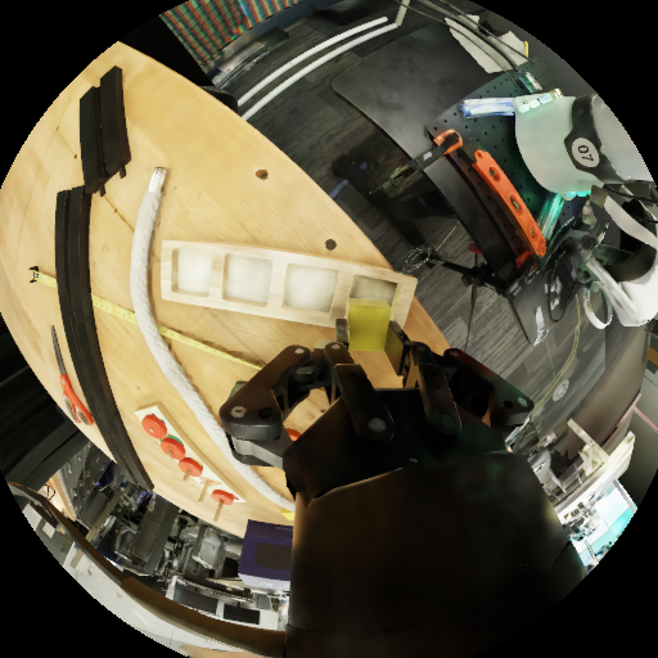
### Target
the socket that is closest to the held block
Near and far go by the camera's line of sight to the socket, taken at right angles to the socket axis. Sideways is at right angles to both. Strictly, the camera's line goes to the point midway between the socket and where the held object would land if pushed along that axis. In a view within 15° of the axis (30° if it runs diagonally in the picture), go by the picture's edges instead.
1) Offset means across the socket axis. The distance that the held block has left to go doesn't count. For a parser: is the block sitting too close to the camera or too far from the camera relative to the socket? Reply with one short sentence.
It is too far from the camera.
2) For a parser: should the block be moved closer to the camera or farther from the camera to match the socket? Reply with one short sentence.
It should be moved closer to the camera.
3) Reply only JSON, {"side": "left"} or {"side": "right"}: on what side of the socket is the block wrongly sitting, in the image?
{"side": "left"}
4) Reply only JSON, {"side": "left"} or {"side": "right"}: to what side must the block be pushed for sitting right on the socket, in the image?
{"side": "right"}
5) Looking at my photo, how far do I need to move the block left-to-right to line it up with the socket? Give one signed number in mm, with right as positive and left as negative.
+12.7 mm
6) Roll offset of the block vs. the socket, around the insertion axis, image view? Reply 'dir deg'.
ccw 7
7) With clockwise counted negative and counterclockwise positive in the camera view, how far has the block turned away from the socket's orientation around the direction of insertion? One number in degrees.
+7°
